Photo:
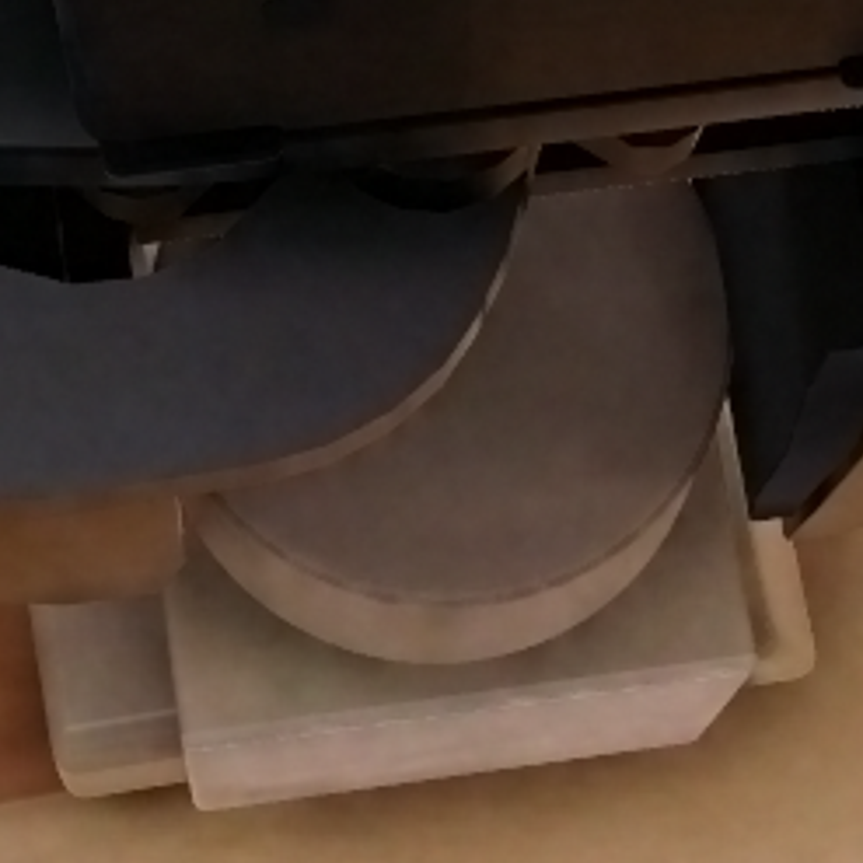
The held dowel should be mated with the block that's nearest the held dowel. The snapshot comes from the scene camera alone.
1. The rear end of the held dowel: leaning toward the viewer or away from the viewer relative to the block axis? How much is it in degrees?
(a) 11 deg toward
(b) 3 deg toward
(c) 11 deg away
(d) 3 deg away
b

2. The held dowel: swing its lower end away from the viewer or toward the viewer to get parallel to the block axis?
toward

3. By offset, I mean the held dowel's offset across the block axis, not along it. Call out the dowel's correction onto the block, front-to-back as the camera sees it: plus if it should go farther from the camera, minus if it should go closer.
-0.6 mm

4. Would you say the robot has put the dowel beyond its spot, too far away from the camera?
Yes
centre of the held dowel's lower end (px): (432, 400)
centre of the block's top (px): (430, 430)
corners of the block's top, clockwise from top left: (102, 192), (668, 123), (763, 671), (179, 753)
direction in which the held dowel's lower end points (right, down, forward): [-0.09, 0.17, 0.98]
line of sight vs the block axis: 18 deg
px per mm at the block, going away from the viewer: 18.8
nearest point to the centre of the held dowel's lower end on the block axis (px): (431, 412)
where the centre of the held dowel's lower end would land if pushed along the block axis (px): (431, 418)
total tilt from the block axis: 3 deg
